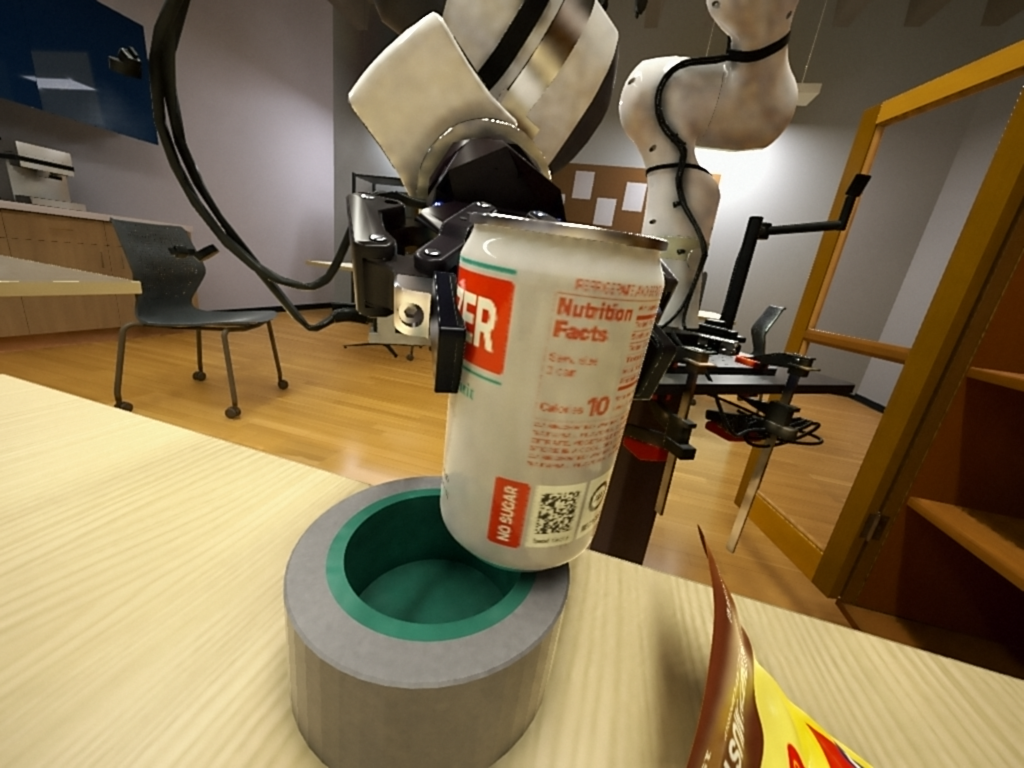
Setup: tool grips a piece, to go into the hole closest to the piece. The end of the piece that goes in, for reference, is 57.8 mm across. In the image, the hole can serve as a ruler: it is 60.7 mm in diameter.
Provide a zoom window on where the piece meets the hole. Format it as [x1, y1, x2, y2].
[150, 140, 710, 700]
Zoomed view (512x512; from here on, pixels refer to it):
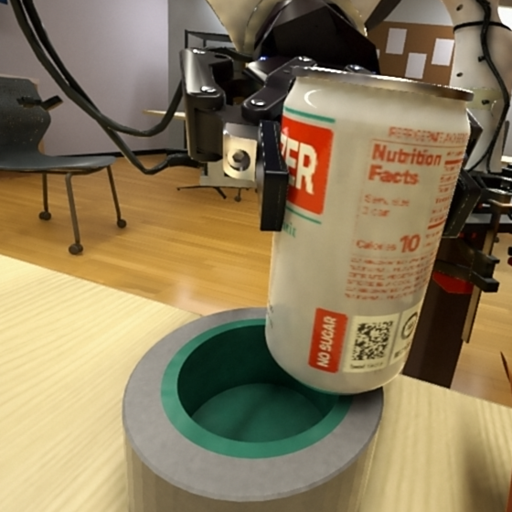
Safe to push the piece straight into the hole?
Not yet. Tilt the piece's back end 5° away from the viewer, pivoting on its bottom. Shift the piece 27.0 mm to the left and 11.9 mm toward the viewer. Then slide it straight in.
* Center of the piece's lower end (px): (334, 349)
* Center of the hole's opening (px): (263, 371)
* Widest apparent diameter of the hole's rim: 164 px
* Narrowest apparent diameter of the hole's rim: 117 px
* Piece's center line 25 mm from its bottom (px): (342, 299)
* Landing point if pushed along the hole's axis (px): (332, 358)
